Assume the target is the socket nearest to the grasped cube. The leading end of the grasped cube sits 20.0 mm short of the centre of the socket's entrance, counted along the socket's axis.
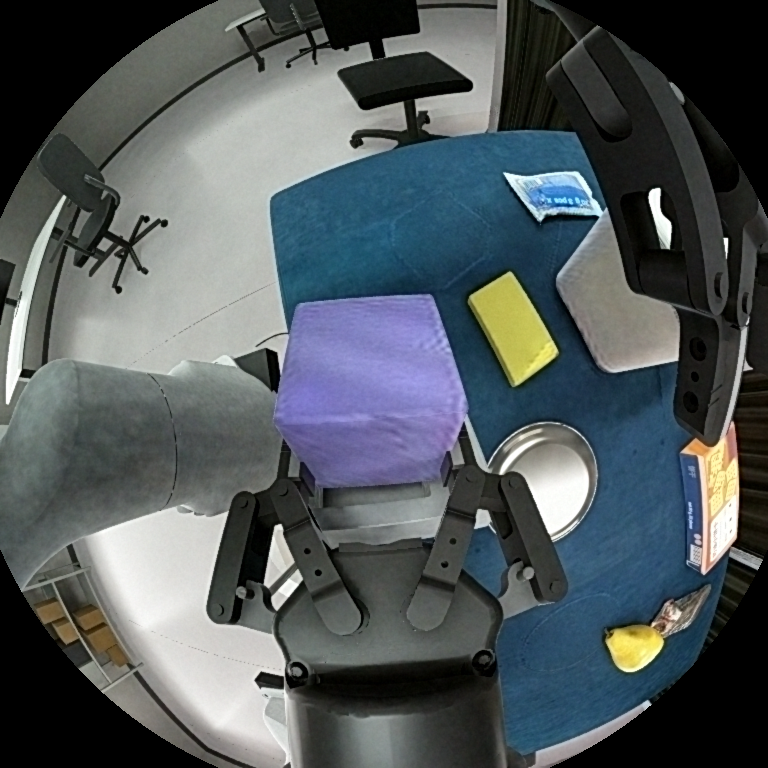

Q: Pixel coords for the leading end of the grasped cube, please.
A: [374, 430]

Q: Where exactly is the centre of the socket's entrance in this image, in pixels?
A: [367, 454]

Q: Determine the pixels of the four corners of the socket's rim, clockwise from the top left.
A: [316, 419], [411, 409], [431, 496], [312, 508]

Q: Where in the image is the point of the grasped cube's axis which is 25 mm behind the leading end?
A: [372, 408]

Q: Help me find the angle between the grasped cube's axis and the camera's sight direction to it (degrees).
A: 29.4

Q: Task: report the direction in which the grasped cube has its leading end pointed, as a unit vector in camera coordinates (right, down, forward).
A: [0.02, 0.62, 0.78]

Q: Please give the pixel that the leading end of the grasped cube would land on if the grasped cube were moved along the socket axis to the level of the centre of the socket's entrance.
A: [376, 449]

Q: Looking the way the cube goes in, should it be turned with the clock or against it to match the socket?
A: Against it

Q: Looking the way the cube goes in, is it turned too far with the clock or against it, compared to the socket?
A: With it

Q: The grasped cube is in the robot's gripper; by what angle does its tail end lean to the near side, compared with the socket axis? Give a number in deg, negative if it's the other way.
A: 10.2
